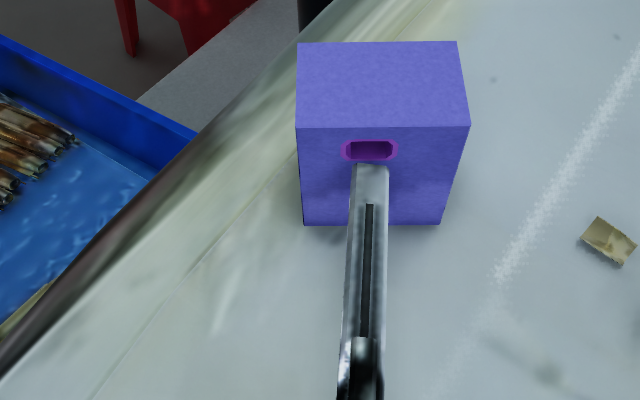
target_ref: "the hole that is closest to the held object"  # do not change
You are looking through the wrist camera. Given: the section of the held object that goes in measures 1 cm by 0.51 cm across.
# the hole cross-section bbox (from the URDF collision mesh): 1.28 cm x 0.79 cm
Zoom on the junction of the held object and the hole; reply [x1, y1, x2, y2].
[290, 110, 470, 290]
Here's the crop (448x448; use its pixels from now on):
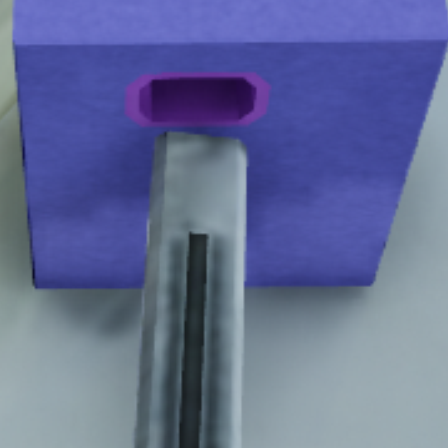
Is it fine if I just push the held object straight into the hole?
Not yet. Swing the held object's tail end 5° to the right and 4° further from the camera, pivoting on its leading end. Twist it 5° anticlockwise, as seen from its tail end. Shift the held object 1.6 mm nearer to the camera. Then push it straight in.
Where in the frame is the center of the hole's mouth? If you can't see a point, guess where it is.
(197, 99)
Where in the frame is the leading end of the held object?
(199, 149)
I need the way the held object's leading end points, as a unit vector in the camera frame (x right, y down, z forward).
[0.09, -0.81, 0.58]
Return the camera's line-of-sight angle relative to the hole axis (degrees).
53°
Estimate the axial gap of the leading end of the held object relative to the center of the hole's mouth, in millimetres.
5.5 mm
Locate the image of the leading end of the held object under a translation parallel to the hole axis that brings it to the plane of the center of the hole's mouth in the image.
(197, 108)
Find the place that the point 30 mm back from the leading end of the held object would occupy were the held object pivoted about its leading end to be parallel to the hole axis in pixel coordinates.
(213, 399)
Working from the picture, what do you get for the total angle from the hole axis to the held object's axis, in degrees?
6°
